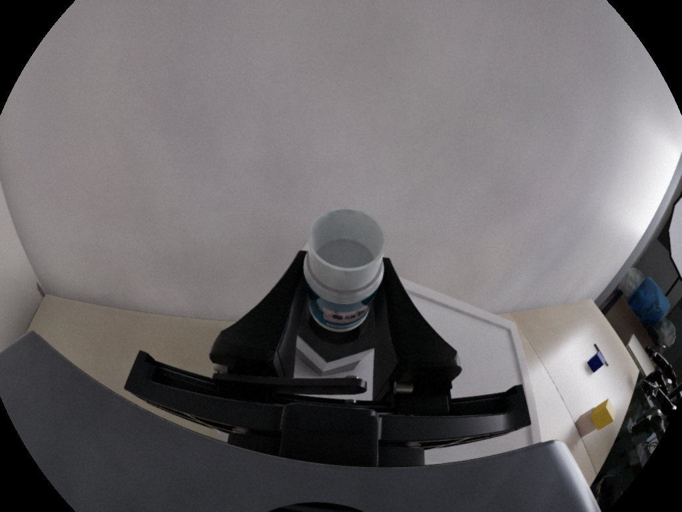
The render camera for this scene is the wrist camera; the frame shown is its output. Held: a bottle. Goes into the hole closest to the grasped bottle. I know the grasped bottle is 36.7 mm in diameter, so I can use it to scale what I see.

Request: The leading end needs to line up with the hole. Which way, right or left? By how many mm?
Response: Right, 0.9 mm

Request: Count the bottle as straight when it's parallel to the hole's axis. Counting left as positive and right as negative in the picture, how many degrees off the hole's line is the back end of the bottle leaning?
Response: 3.4°

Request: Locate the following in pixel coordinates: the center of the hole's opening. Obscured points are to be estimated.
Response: (338, 312)

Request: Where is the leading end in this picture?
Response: (339, 304)

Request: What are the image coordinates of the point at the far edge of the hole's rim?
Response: (346, 285)

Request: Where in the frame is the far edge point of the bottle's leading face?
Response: (346, 279)

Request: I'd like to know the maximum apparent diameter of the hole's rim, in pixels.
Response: 64 px

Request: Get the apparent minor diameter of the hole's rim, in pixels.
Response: 60 px

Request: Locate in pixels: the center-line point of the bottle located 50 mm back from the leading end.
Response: (344, 261)

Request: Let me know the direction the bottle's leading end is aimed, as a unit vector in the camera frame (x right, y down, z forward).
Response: [-0.05, 0.54, 0.84]

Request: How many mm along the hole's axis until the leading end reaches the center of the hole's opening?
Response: 9.2 mm

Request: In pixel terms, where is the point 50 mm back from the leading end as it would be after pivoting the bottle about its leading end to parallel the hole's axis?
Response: (350, 264)

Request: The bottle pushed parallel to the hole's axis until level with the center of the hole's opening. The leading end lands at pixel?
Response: (337, 309)

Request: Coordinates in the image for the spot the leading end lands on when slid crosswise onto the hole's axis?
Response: (339, 307)

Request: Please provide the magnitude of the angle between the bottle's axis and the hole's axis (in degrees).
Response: 3.5°
